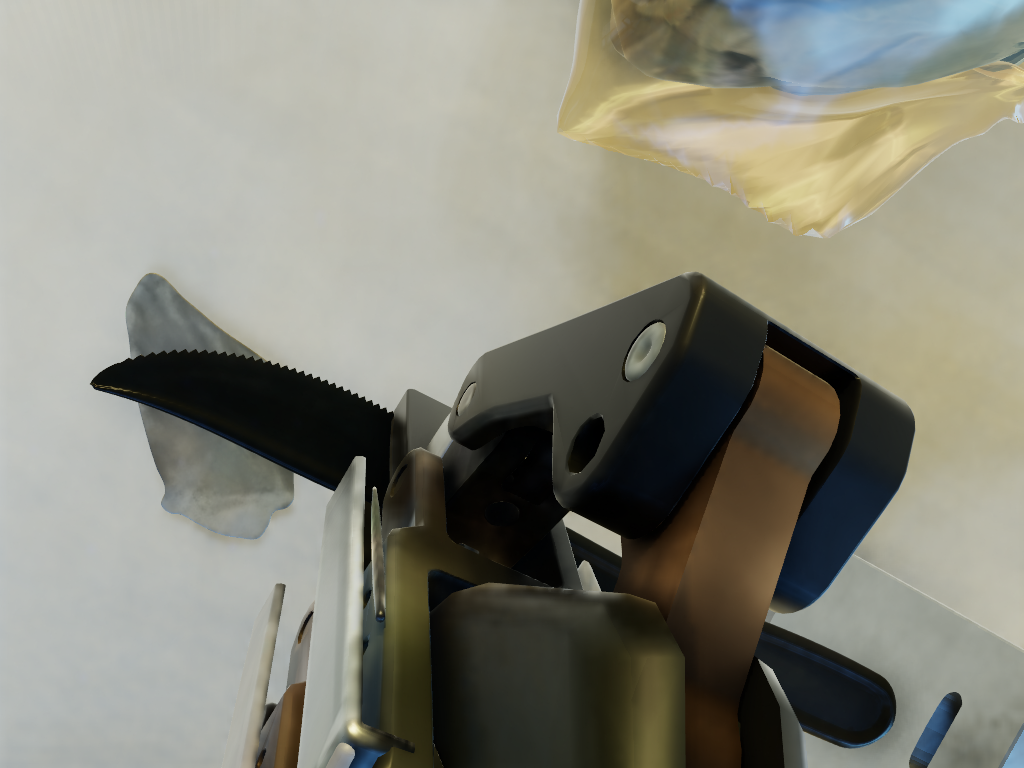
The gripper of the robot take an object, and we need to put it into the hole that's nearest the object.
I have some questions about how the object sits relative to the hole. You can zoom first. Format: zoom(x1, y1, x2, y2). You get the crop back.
zoom(730, 478, 1020, 768)
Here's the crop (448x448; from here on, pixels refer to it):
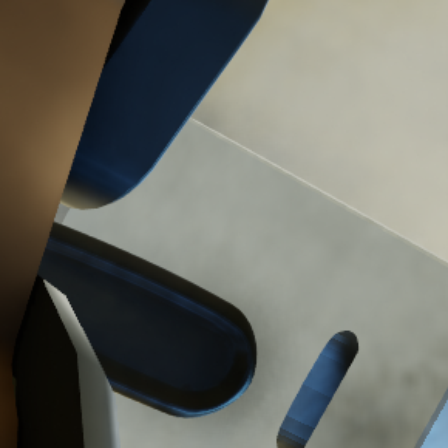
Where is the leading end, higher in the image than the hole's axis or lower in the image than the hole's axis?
lower
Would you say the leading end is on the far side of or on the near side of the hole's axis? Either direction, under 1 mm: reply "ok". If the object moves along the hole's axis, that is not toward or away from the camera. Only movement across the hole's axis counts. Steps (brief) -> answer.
Leading end at (245, 380), hole at (315, 393)
Gap along the axis ≈ 8.3 mm
Pushed straight in, it lands at (285, 399)
Its miss has a component of 26.8 px to the far side
Scale that way ≈ 5.5 px/mm
Offset = 26.8 / 5.5 = 4.9 mm
=> far side
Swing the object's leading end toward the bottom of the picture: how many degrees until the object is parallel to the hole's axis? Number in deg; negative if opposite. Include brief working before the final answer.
Leading end at (245, 380)
30 mm back along its center line: (95, 306)
If it were straight, that would be at (96, 308)
The difference has a component of 2.0 px toward the top of the picture
At about 6.89 px/mm, that's 2.0 / 6.89 = 0.3 mm
Its tail end leans asin(0.3 / 30) = 1° that way, so its leading end points toward the bottom of the picture
=> -1
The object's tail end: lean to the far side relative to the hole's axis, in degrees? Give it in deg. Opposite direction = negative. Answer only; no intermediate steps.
1
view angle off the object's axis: 46°
